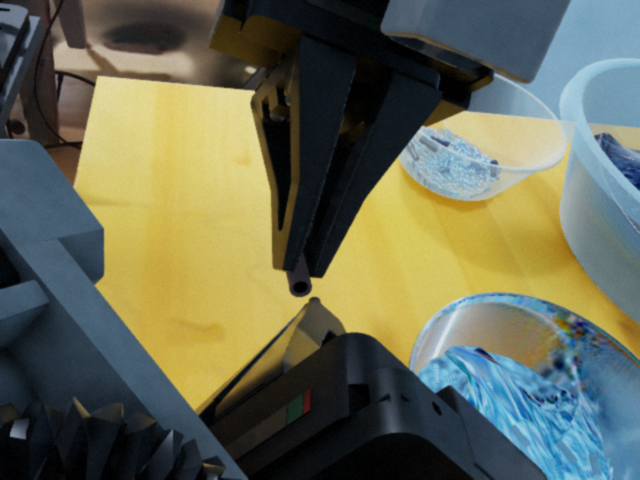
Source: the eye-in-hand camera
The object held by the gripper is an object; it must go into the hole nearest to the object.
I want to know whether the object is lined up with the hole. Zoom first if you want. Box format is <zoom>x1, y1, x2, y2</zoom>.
<zoom>270, 250, 370, 350</zoom>
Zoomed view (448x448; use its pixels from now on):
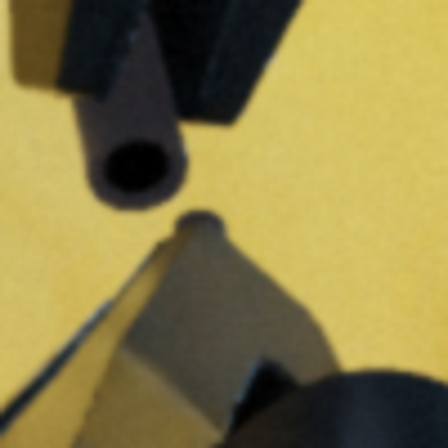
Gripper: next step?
Swing the object's tail end 10.4 deg right and 3.8 deg away from the camera, pivoting on its leading end. Move the object 4 mm left and 6 mm toward the camera. Then slide it straight in.
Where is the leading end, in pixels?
(200, 230)
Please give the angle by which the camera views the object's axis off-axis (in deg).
37.9 deg
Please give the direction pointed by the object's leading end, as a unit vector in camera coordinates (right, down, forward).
[0.04, -0.52, 0.86]
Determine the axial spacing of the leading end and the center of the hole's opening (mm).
2 mm
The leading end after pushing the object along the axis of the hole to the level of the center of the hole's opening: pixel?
(197, 216)
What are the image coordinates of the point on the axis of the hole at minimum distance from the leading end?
(141, 185)
